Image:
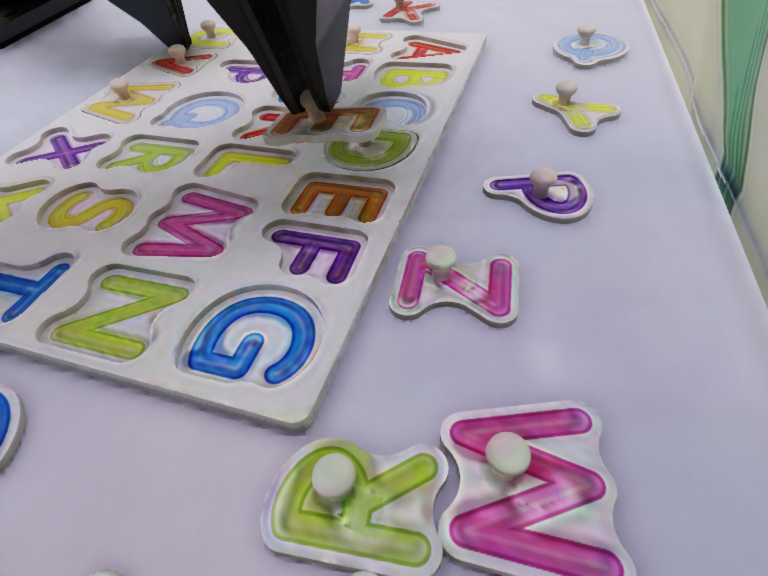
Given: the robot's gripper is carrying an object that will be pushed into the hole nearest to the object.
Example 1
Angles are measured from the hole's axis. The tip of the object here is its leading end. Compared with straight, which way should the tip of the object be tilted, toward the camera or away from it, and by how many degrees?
Away from the camera, 8°
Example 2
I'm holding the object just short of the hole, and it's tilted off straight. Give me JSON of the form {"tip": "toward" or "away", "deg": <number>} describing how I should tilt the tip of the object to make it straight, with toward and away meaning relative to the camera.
{"tip": "away", "deg": 8}
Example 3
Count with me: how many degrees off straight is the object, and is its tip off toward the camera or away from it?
8 degrees, toward the camera.
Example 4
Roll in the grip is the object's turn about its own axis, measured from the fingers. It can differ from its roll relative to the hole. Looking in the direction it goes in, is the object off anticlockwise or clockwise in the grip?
anticlockwise
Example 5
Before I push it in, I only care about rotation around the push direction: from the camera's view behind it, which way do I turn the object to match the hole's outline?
Clockwise
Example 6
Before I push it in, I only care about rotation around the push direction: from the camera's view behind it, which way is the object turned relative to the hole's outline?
Counterclockwise
